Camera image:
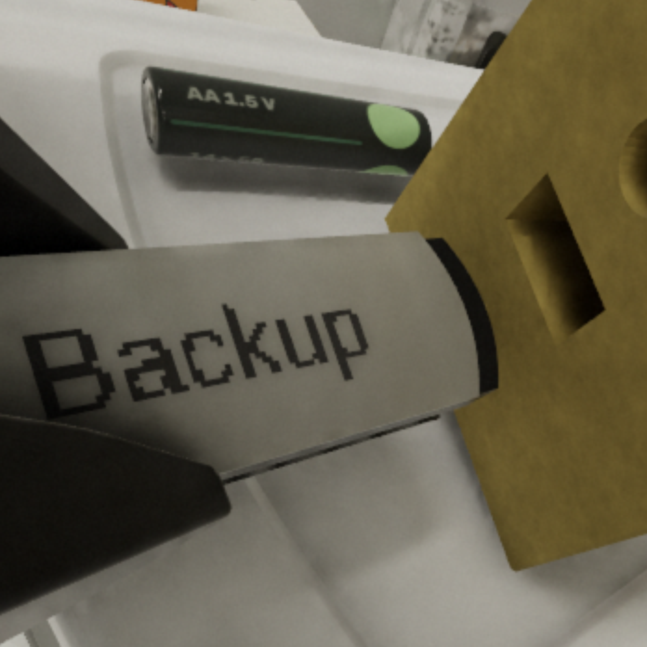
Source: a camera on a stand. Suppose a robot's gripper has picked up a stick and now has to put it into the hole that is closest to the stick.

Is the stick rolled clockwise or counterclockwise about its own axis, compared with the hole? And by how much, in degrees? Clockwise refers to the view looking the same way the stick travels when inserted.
clockwise, 5°
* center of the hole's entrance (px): [551, 261]
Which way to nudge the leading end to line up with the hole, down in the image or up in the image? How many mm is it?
up, 6.5 mm
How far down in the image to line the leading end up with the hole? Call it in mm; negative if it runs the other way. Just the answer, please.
-6.5
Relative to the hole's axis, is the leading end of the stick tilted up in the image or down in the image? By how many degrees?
up, 3°
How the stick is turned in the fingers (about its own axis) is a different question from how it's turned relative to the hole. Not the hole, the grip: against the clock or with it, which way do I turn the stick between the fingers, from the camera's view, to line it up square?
against
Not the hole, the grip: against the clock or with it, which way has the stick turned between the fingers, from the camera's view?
with
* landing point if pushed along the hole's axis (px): [557, 311]
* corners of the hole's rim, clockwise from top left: [547, 172], [605, 310], [555, 346], [504, 218]
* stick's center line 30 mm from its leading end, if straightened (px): [163, 358]
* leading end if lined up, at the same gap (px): [463, 265]
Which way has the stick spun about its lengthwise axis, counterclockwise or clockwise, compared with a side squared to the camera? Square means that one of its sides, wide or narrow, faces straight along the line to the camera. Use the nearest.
counterclockwise
